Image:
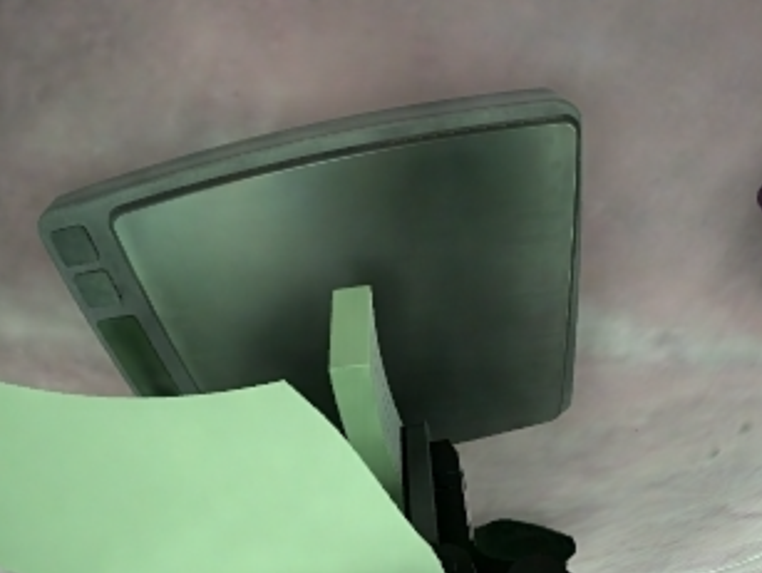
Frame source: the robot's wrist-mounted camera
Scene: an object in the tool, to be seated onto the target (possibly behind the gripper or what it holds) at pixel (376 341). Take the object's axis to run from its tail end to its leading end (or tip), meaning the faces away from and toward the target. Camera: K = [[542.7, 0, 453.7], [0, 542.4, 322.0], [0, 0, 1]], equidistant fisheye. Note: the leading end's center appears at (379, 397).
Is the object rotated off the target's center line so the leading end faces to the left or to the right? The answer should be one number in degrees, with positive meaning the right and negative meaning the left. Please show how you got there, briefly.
Leading end at (379, 397)
10 mm back along its center line: (380, 433)
If it were straight, that would be at (384, 429)
The difference has a component of 3.9 px to the left
At about 4.32 px/mm, that's 3.9 / 4.32 = 0.9 mm
Its tail end leans asin(0.9 / 10) = 5° that way, so its leading end points to the right
Answer: 5
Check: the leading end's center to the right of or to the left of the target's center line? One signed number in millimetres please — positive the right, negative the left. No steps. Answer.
-1.4
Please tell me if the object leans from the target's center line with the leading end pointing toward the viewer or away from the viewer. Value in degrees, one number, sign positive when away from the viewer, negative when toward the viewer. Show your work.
If it were straight, the object would be seen about 48° from end-on
It's seen about 56° from end-on
Its tail end leans 56 - 48 = 8° away from the viewer, so its leading end points toward the viewer
Answer: -8
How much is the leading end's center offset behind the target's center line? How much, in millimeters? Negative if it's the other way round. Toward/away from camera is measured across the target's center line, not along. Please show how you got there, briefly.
Leading end at (379, 397), target at (376, 341)
Gap along the axis ≈ 10.1 mm
Pushed straight on, it lands at (375, 368)
Its miss has a component of 26.8 px away from the viewer
Scale that way ≈ 2.92 px/mm
Offset = 26.8 / 2.92 = 9.2 mm
Answer: 9.2
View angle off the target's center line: 42°
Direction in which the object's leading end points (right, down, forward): [-0.11, -0.75, 0.66]
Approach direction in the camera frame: [-0.20, -0.63, 0.75]
